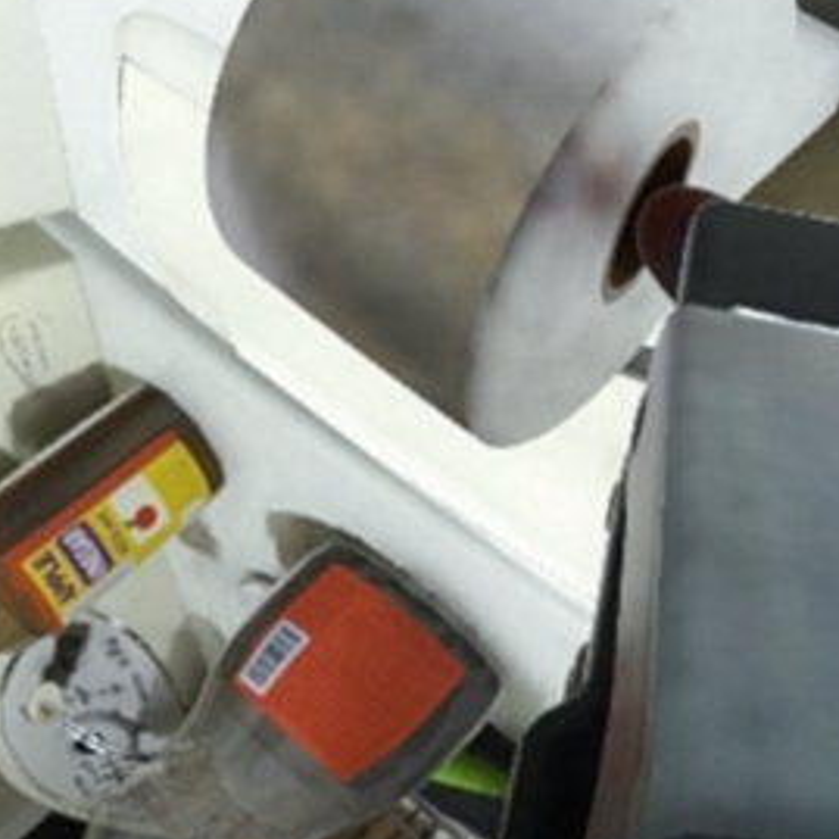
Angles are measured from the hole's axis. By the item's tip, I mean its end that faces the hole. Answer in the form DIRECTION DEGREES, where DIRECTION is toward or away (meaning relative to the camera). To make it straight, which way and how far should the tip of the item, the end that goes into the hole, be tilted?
toward 5

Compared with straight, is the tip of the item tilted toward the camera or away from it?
The tip is tilted 5° away from the camera.

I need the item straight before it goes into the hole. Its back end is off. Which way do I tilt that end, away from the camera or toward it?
Away from the camera.

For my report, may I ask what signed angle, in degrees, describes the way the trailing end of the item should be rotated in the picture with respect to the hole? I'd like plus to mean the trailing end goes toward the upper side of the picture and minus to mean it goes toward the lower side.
+5°

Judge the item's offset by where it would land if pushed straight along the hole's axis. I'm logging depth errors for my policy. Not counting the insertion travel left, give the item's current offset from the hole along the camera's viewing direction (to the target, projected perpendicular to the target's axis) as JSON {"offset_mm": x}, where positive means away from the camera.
{"offset_mm": -9}
